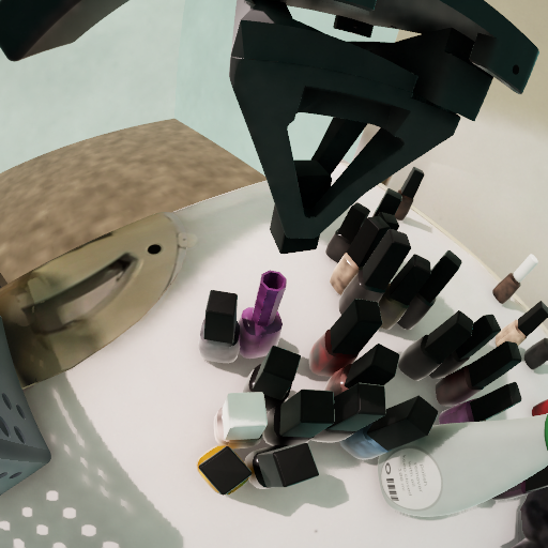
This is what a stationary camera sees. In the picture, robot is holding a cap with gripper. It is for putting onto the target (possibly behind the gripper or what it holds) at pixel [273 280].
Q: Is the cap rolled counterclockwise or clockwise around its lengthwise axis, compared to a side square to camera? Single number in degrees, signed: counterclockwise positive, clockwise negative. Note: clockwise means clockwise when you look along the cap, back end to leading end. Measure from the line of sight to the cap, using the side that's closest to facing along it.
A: +28.3

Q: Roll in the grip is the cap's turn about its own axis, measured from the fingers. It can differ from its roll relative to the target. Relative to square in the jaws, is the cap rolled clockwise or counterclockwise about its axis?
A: counterclockwise

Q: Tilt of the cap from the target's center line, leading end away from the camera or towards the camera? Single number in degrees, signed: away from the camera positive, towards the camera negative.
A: +2.3

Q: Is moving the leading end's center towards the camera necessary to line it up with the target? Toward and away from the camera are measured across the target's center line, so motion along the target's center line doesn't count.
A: yes

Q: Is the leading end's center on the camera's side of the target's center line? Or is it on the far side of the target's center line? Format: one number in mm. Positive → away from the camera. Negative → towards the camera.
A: +9.0

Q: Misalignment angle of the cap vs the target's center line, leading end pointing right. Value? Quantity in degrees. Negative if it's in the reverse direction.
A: +4.1
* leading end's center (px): (292, 238)
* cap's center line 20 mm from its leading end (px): (299, 206)
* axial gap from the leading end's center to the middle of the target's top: 24.8 mm
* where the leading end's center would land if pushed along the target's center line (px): (282, 270)
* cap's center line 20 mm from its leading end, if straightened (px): (303, 206)
